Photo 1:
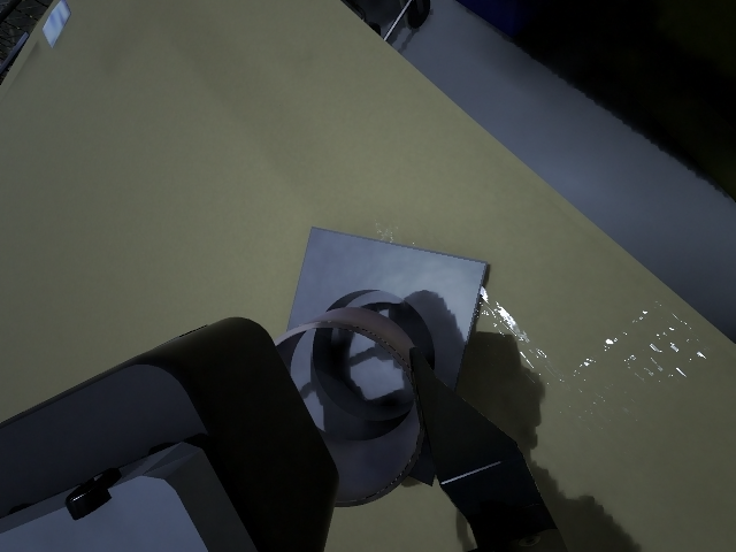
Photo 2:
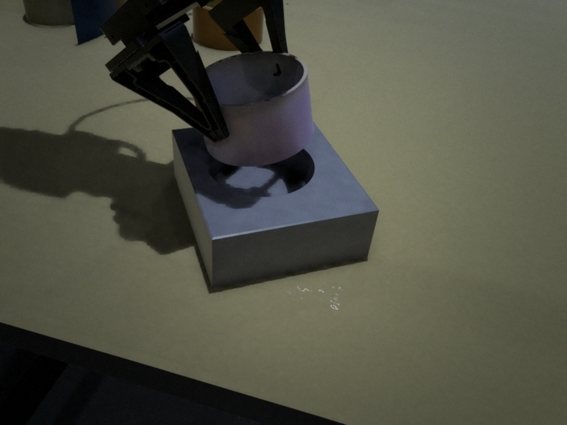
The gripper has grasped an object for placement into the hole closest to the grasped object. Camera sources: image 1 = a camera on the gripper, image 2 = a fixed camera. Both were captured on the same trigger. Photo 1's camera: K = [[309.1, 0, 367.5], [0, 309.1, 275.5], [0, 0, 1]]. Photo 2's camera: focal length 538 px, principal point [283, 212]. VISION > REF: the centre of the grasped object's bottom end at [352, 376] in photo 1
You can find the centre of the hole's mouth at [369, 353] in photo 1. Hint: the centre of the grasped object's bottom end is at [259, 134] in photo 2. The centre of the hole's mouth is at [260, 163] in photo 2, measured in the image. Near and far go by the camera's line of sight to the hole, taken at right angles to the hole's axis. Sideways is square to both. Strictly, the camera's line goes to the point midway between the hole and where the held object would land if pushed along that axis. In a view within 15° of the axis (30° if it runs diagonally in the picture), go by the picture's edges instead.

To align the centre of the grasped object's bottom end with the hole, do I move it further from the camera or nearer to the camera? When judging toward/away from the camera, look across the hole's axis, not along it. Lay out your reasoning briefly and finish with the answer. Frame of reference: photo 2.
Photo 2: leading end at [259, 134], hole at [260, 163]
Photo 1: leading end at [352, 376], hole at [369, 353]
Let g be the gap along the axis, d the offset away from photo 2's camera, and s the offset to the right in photo 2
s ≈ -2.1 mm
In photo 2 it looks 21.2 mm out along the axis: 0.82 g + 0.57 d = 21.2
In photo 1 it looks 14.8 mm out along the axis: 0.36 g + 0.83 d + 0.43 s = 14.8
Solving: g = 18.2 mm, d = 11.0 mm
Final answer: nearer
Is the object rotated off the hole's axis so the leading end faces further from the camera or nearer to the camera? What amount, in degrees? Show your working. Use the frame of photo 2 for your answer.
If it were straight, the object would be seen about 58° from end-on
It's seen about 58° from end-on
Its tail end leans 58 - 58 = 0°
Final answer: 0 degrees
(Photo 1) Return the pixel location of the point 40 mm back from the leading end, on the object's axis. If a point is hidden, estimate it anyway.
[334, 406]
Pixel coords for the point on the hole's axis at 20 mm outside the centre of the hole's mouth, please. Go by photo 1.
[358, 359]
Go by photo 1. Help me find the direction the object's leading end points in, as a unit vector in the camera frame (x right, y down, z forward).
[0.15, -0.03, 0.99]
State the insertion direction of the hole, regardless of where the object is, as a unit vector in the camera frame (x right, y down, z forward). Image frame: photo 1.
[0.33, 0.07, 0.94]
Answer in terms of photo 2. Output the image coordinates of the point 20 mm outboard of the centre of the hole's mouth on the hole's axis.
[262, 140]
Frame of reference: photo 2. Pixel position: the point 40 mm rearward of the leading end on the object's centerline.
[251, 86]
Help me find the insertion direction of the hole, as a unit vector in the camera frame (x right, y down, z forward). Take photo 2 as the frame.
[-0.08, 0.77, 0.64]
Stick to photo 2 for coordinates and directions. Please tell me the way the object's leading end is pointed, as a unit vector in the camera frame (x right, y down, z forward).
[0.13, 0.76, 0.64]
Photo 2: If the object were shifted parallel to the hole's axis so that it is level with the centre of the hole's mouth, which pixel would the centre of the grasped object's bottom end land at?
[258, 154]
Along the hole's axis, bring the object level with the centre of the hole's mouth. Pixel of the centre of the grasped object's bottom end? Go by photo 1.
[363, 369]
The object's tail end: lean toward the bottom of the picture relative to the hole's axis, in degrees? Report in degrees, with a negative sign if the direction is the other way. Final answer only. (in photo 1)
10
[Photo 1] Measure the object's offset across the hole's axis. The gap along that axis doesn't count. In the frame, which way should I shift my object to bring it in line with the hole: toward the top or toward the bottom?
top
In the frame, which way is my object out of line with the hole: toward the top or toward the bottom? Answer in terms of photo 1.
bottom
